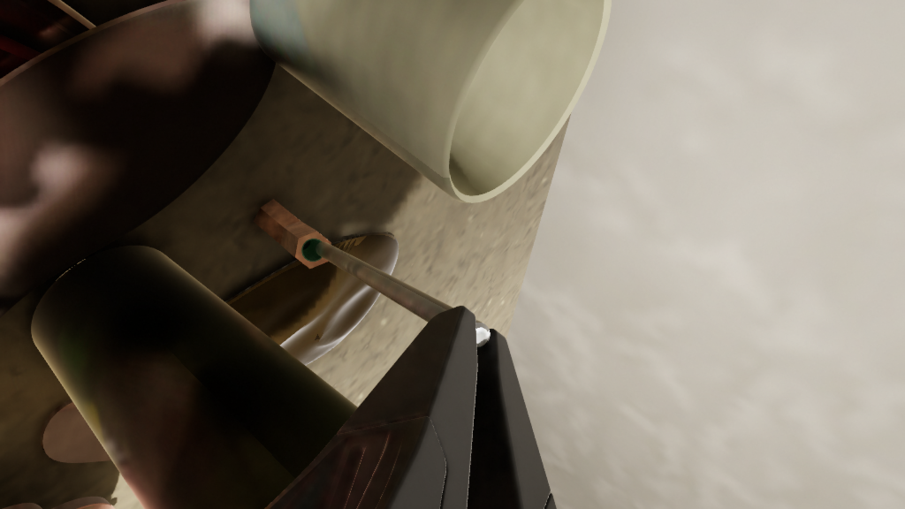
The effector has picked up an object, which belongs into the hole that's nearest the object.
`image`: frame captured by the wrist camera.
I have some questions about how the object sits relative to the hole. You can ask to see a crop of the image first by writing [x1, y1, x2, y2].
[290, 180, 390, 280]
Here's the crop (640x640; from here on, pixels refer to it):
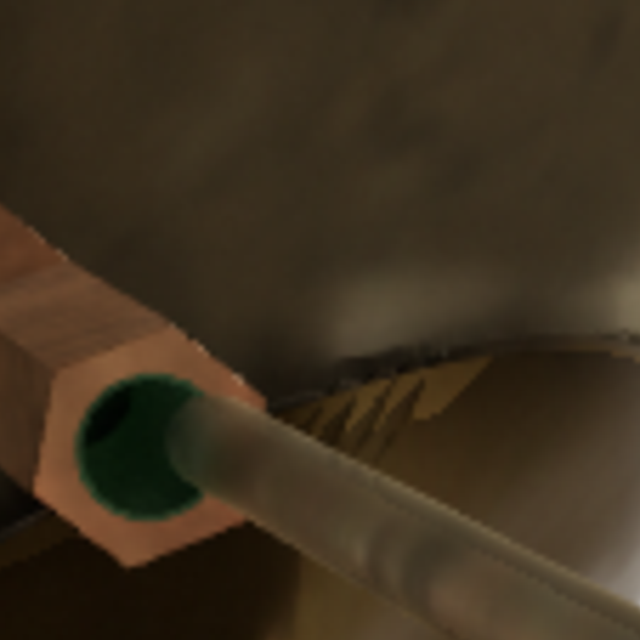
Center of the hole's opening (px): (151, 447)
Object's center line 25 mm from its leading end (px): (313, 497)
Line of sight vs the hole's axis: 16°
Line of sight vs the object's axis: 16°
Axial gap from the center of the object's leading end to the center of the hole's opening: 0.0 cm
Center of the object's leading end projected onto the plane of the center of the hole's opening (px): (208, 438)
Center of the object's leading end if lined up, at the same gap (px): (152, 448)
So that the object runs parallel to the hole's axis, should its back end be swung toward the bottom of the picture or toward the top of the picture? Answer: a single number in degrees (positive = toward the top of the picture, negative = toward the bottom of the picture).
-1
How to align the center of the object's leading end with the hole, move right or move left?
Left
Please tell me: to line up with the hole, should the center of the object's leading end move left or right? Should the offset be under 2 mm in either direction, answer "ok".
Left
